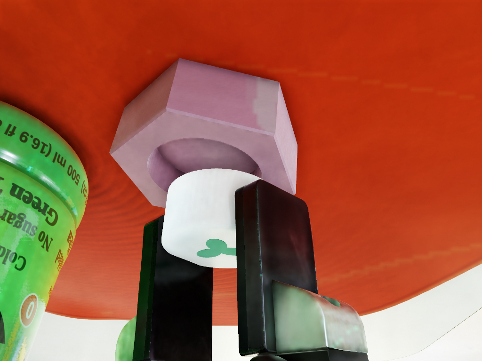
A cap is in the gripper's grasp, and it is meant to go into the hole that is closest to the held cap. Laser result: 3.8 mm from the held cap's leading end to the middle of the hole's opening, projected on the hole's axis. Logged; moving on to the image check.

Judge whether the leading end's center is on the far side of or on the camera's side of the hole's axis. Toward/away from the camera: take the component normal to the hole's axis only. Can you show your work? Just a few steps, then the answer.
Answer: Leading end at [223, 195], hole at [204, 175]
Gap along the axis ≈ 3.8 mm
Pushed straight in, it lands at [224, 184]
Its miss has a component of 5.7 px away from the camera
Scale that way ≈ 1.99 px/mm
Offset = 5.7 / 1.99 = 2.9 mm
Final answer: far side
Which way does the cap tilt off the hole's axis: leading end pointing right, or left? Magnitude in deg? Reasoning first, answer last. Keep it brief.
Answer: Leading end at [223, 195]
10 mm back along its center line: [220, 228]
If it were straight, that would be at [218, 227]
The difference has a component of 2.3 px right
At about 3.75 px/mm, that's 2.3 / 3.75 = 0.6 mm
Its rear end leans asin(0.6 / 10) = 3° that way, so its leading end points left
Final answer: left, 3°
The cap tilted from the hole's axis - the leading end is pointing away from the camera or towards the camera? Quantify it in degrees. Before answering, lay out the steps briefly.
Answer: If it were straight, the cap would be seen about 58° from end-on
It's seen about 62° from end-on
Its rear end leans 62 - 58 = 4° away from the camera, so its leading end points towards the camera
Final answer: towards, 4°
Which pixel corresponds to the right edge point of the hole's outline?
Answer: [261, 184]
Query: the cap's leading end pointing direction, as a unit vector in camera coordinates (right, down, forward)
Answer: [0.05, -0.86, 0.50]
